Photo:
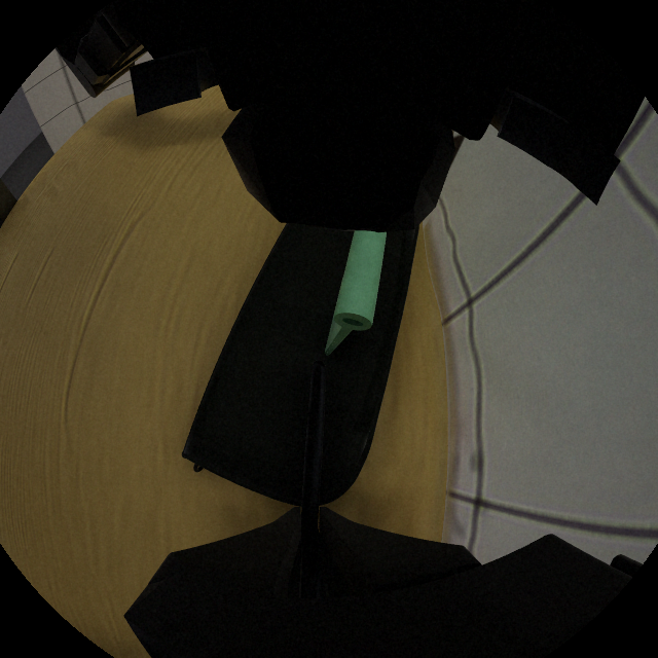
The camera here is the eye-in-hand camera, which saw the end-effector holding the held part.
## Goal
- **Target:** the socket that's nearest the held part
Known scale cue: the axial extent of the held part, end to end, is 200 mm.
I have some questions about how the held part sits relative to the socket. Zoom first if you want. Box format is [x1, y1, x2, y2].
[260, 310, 440, 490]
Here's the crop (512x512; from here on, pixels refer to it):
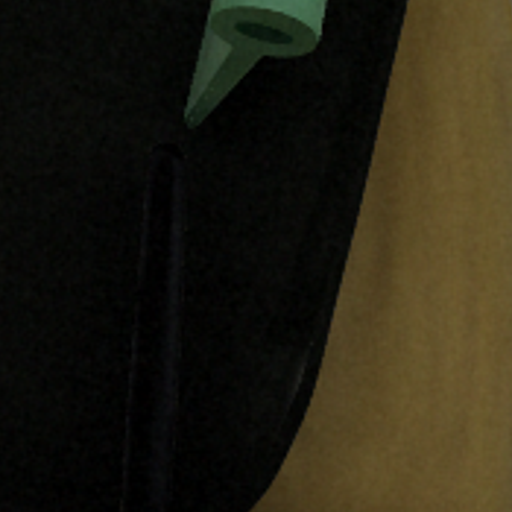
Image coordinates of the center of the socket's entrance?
(263, 33)
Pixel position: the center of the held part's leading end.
(168, 142)
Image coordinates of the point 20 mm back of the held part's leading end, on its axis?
(156, 297)
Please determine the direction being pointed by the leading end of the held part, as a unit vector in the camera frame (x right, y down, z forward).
[0.07, -0.99, 0.10]
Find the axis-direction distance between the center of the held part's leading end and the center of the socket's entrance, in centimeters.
1.29
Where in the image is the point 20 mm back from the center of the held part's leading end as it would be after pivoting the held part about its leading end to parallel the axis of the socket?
(130, 296)
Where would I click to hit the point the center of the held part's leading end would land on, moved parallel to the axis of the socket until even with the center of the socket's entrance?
(191, 50)
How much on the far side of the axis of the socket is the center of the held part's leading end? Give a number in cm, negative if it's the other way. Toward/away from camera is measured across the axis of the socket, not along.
1.03
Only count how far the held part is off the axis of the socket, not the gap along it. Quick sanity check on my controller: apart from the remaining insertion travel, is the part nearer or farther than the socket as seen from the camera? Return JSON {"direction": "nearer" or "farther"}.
{"direction": "farther"}
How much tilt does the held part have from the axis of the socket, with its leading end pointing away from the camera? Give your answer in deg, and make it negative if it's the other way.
-17
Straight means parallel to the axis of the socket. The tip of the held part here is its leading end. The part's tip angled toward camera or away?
toward
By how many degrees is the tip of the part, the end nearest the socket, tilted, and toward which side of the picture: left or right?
9° to the left
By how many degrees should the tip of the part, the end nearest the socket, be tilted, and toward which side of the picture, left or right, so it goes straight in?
9° to the right
